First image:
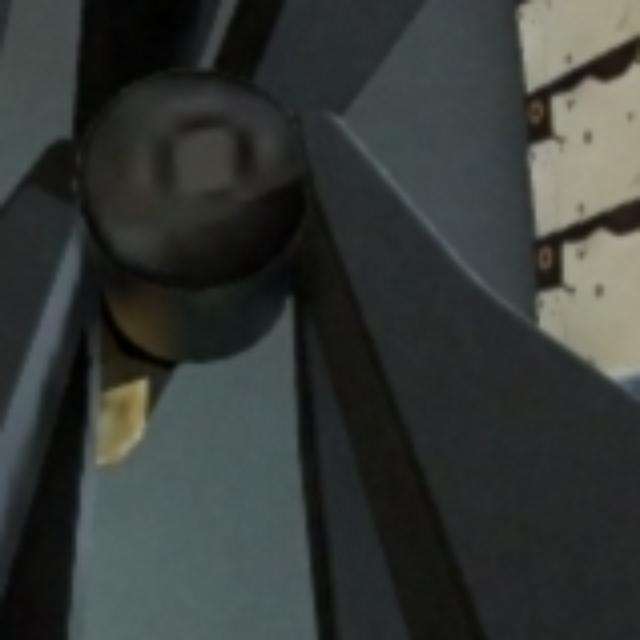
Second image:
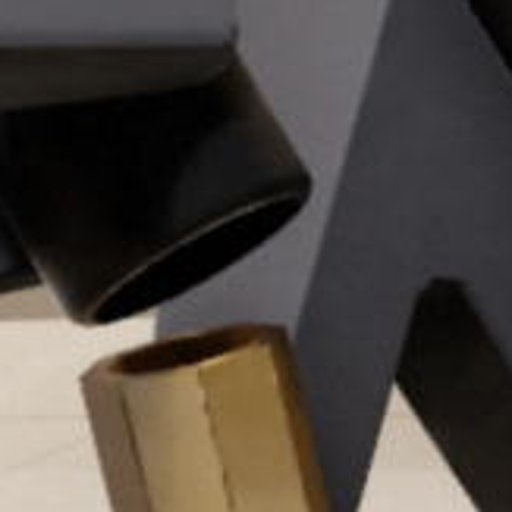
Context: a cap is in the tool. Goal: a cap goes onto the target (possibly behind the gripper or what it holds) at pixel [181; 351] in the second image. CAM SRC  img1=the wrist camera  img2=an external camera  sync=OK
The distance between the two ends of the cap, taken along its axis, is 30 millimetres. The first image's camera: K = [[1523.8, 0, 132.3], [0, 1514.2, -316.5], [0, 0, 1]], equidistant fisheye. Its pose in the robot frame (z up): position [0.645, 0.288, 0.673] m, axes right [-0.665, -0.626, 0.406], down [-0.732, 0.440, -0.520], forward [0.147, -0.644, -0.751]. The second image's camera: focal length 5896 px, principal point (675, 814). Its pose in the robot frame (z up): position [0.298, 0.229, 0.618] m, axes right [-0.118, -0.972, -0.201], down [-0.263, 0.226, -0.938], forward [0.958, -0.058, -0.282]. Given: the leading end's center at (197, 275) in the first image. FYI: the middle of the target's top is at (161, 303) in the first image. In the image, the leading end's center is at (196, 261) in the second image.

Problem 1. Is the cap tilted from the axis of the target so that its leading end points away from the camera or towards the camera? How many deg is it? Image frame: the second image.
towards, 21°
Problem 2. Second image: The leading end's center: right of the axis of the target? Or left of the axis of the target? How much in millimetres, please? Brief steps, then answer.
Leading end at (196, 261), target at (181, 351)
Gap along the axis ≈ 4.7 mm
Pushed straight on, it lands at (215, 342)
Its miss has a component of 35.1 px right
Scale that way ≈ 17.95 px/mm
Offset = 35.1 / 17.95 = 2.0 mm
Answer: right, 2.0 mm
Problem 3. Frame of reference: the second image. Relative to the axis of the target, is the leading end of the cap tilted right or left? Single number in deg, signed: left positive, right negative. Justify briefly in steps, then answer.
Leading end at (196, 261)
10 mm back along its center line: (107, 108)
If it were straight, that would be at (156, 87)
The difference has a component of 52.9 px left
At about 18.08 px/mm, that's 52.9 / 18.08 = 2.9 mm
Its rear end leans asin(2.9 / 10) = 17° that way, so its leading end points right
Answer: -17
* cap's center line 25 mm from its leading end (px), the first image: (194, 192)
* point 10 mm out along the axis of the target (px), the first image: (214, 281)
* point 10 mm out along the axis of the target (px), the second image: (141, 178)
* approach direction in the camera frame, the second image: [0.20, 0.94, 0.28]
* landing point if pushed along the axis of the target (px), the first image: (173, 286)
